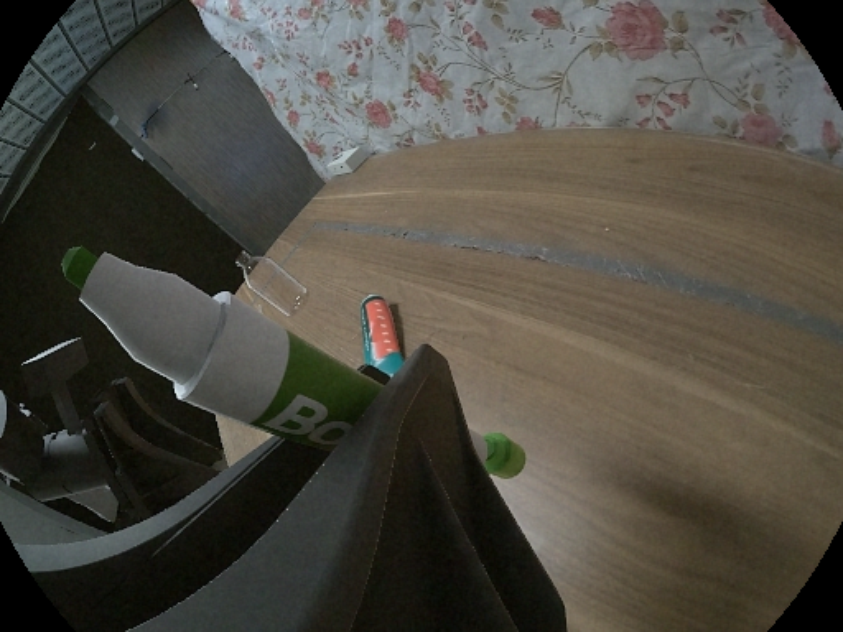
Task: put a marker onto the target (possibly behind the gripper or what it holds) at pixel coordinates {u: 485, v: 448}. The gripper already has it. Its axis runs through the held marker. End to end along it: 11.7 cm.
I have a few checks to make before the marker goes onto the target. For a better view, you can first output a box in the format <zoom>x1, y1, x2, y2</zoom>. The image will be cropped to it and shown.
<zoom>390, 390, 560, 560</zoom>
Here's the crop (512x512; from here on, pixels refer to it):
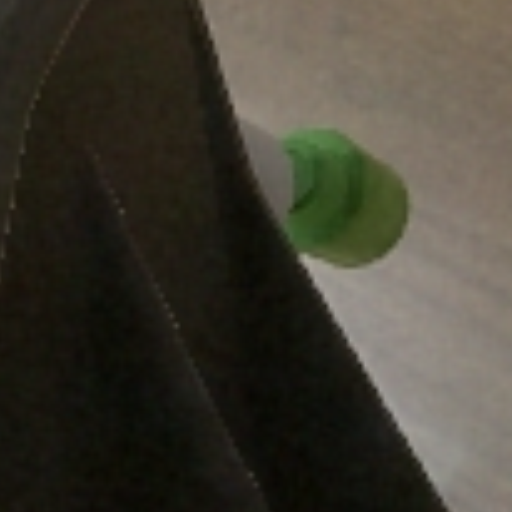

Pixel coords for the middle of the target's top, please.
[288, 177]

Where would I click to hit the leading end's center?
[227, 191]

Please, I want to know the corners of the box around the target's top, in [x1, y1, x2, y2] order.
[249, 137, 328, 218]

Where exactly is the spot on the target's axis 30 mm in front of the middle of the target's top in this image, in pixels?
[178, 117]

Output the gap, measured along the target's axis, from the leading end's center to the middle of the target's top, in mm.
10.9

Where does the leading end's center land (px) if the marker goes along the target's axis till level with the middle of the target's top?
[263, 207]
